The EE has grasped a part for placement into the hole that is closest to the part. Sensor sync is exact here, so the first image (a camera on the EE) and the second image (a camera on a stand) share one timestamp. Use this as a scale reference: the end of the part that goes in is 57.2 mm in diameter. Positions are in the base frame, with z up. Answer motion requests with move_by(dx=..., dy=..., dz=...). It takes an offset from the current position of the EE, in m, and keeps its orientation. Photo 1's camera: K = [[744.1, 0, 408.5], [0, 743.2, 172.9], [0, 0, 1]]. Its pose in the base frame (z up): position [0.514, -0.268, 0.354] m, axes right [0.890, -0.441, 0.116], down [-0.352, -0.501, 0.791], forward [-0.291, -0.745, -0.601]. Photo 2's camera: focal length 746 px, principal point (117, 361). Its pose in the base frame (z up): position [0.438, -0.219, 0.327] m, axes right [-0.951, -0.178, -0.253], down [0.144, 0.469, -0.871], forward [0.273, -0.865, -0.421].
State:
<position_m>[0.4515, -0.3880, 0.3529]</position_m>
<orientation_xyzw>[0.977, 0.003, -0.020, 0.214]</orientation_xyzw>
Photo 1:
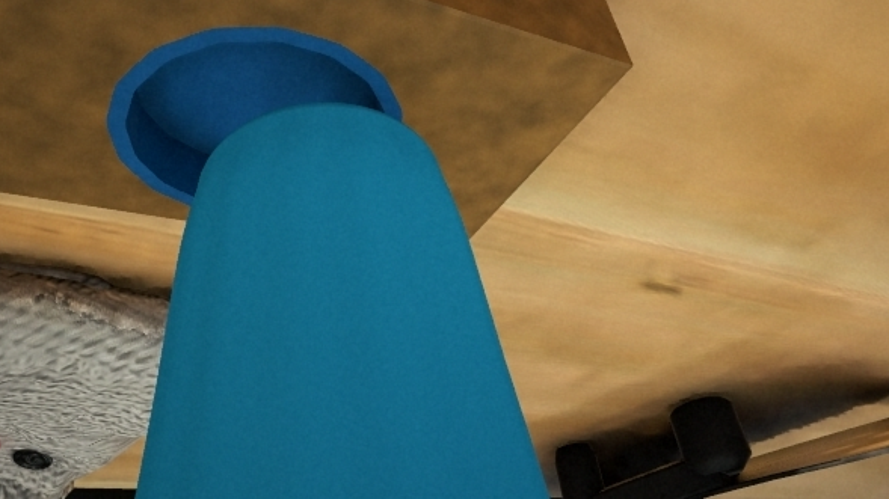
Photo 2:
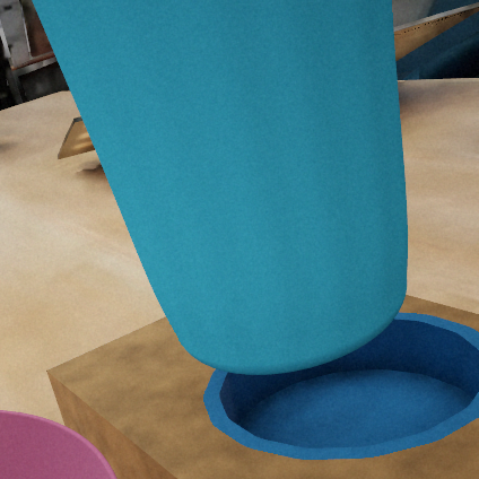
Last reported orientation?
[0.977, 0.003, -0.020, 0.214]
